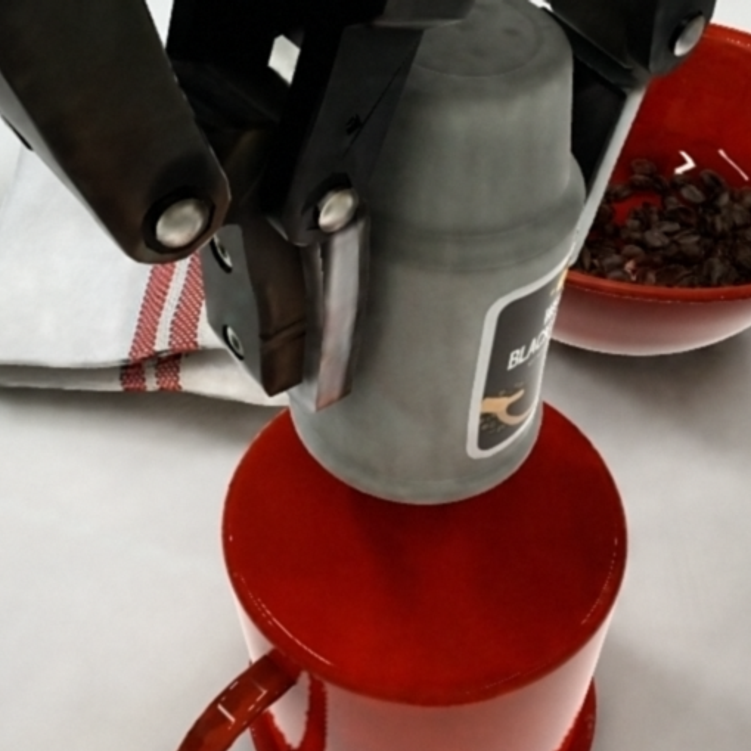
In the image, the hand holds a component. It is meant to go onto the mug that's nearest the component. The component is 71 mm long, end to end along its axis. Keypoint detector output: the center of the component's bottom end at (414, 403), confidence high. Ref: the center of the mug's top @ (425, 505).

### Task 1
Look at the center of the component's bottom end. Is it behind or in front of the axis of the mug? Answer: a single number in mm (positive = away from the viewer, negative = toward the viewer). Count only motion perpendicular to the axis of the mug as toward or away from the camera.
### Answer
8.3
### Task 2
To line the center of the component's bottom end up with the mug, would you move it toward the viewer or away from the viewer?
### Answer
Toward
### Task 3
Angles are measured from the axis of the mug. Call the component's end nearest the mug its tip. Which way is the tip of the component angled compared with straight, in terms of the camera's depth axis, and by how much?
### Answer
Away from the camera, 3°
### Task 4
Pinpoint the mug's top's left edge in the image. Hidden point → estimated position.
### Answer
(228, 493)
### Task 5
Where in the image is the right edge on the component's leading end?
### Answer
(540, 413)
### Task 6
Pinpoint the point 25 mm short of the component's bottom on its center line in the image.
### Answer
(425, 305)
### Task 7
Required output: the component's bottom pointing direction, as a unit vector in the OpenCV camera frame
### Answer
[-0.03, 0.57, 0.82]
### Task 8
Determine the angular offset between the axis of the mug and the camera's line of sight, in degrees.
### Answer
36
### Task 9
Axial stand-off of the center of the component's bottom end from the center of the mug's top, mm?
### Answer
20.0 mm
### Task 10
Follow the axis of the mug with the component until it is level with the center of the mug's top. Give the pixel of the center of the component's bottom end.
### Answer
(411, 470)
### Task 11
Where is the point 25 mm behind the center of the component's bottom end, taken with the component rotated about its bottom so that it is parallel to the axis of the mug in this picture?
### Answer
(419, 299)
